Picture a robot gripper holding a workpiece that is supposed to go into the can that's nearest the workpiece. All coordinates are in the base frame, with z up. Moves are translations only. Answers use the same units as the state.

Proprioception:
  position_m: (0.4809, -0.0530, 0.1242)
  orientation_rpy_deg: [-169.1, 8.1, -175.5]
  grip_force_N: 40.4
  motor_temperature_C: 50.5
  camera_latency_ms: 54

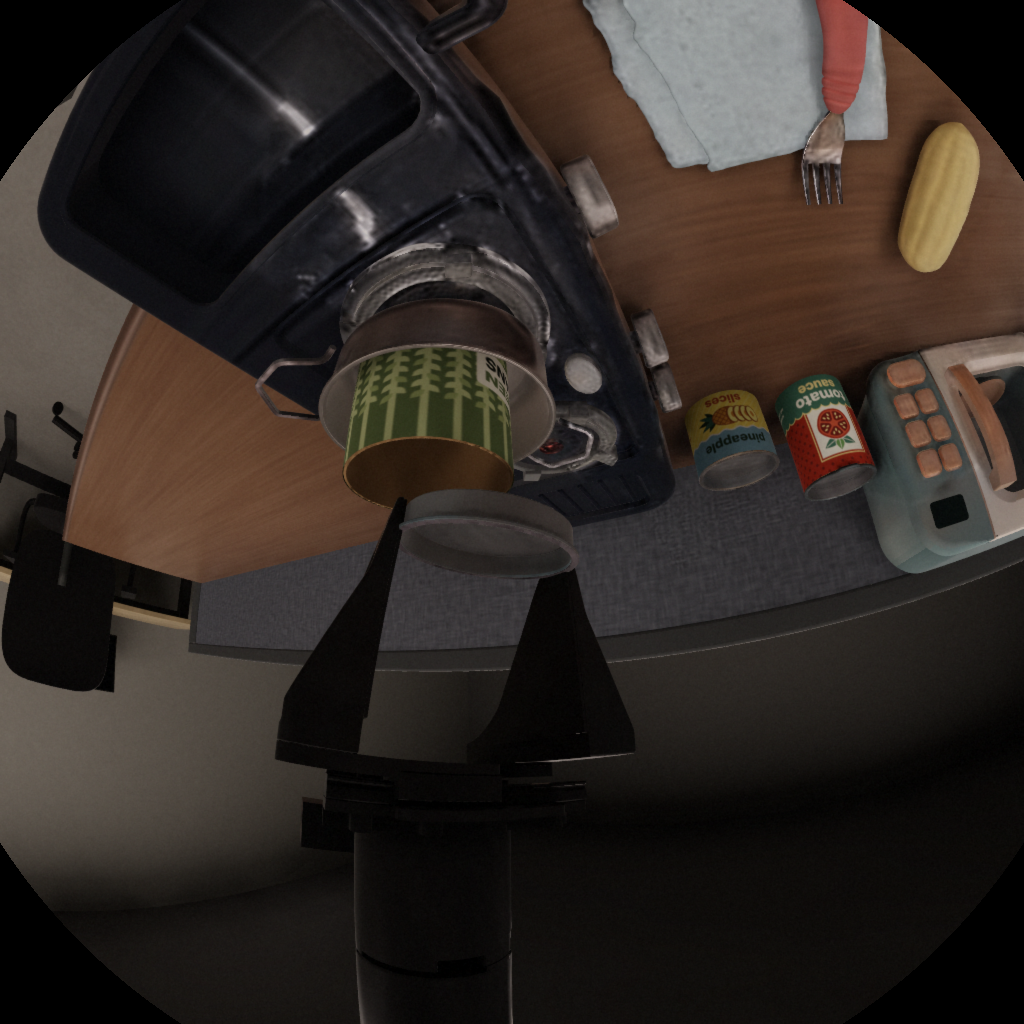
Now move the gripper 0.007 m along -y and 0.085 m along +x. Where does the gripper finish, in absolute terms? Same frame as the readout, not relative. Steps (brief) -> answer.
Now at (0.4809, -0.0530, 0.1242)
Move by (0.0850, -0.0070, 0.0000)
x: 0.4809 + 0.0850 = 0.5659
y: -0.0530 - 0.0070 = -0.0600
z: 0.1242 + 0.0000 = 0.1242
Final answer: (0.5659, -0.0600, 0.1242)
